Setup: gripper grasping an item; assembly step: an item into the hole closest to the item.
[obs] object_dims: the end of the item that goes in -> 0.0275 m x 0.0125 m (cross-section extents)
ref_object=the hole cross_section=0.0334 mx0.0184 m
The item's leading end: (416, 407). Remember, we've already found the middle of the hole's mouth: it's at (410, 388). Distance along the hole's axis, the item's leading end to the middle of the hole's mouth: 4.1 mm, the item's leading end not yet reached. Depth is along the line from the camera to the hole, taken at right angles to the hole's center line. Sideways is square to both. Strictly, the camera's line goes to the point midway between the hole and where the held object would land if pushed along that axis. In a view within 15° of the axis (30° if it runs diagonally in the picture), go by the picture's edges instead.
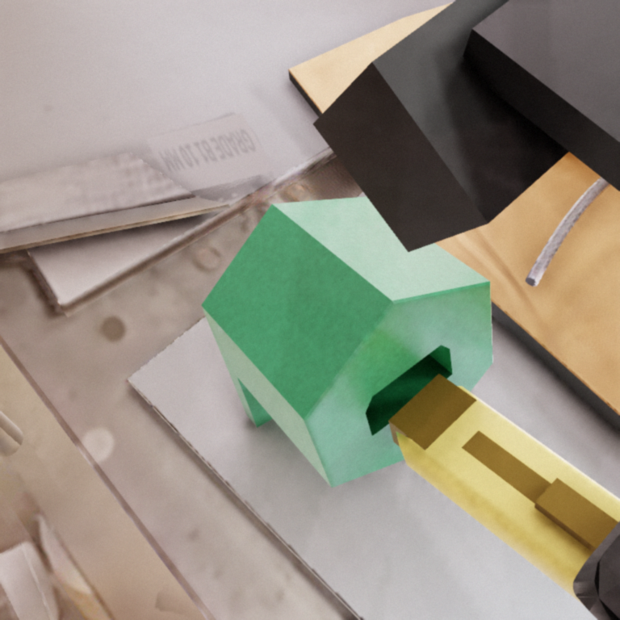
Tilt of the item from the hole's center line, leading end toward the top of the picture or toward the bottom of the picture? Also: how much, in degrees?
Down, 5 degrees
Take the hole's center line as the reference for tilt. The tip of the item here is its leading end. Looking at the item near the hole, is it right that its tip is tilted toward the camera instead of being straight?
Yes
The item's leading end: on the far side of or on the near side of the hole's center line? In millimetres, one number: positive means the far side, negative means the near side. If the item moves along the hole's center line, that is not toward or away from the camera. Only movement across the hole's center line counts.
3.6
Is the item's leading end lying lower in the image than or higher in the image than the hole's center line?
Lower
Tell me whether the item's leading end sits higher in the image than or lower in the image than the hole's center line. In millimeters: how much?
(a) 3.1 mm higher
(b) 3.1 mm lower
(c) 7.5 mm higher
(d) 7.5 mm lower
b
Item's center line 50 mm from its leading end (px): (556, 514)
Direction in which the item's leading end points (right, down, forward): [-0.64, -0.47, 0.60]
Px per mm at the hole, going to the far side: 1.6
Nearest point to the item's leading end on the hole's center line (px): (418, 396)
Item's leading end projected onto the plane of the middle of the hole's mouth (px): (407, 399)
